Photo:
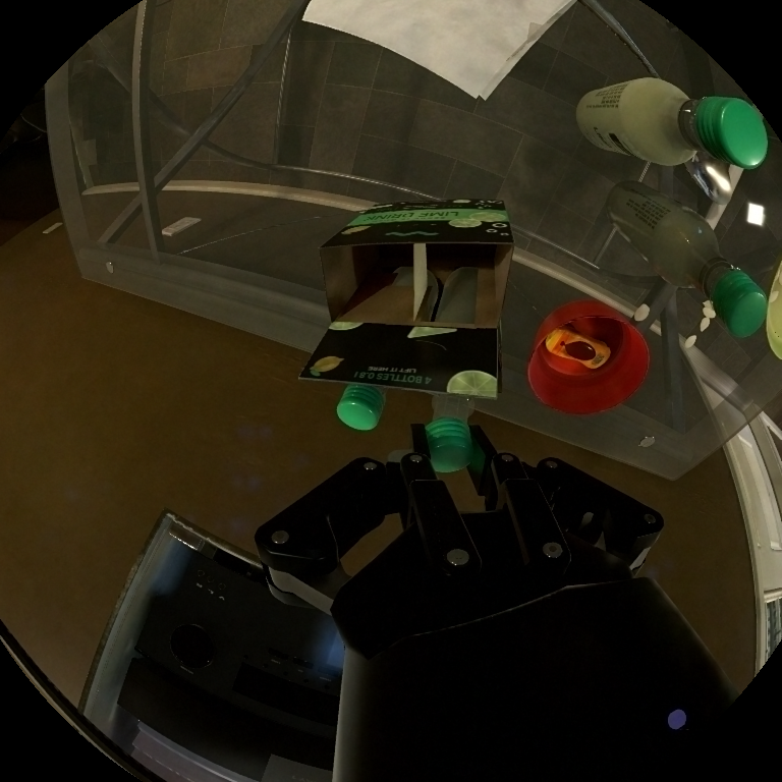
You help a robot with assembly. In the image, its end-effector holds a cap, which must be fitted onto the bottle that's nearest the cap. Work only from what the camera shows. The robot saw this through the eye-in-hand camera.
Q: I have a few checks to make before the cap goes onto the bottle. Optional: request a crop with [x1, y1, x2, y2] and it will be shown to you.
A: [400, 350, 510, 460]
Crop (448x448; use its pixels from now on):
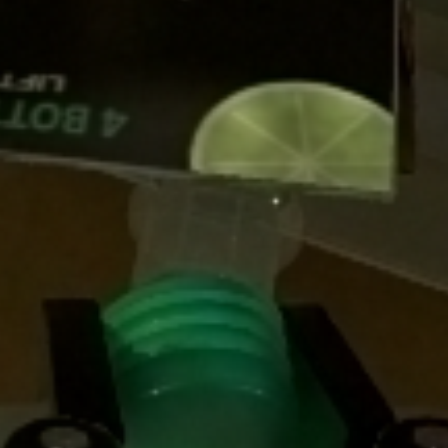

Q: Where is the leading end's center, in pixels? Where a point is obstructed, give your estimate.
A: [185, 338]

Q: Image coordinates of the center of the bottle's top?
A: [200, 308]

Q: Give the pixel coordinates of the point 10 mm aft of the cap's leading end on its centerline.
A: [193, 400]

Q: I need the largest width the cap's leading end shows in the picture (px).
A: 200

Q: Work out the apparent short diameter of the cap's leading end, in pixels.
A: 125

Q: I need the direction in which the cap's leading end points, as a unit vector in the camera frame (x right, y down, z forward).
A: [0.01, -0.69, 0.73]

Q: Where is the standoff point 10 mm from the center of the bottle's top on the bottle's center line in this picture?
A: [188, 368]

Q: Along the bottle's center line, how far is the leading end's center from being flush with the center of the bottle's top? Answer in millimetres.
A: 8.6 mm

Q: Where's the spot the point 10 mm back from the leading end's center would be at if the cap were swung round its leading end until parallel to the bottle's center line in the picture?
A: [172, 402]

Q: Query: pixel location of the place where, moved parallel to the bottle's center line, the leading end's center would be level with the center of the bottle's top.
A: [195, 287]

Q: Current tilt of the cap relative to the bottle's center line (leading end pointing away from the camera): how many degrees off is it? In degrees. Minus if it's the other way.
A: +4

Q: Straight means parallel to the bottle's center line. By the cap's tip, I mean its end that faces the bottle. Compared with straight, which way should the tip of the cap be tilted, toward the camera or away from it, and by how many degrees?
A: Toward the camera, 4°

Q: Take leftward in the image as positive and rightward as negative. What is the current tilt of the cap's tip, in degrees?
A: 14°

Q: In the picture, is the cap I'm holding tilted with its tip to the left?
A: Yes

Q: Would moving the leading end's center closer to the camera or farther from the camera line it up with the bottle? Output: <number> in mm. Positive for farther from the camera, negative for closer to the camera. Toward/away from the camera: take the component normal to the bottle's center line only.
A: +4.5

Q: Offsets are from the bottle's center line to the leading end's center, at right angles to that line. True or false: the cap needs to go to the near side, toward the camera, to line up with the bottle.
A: False
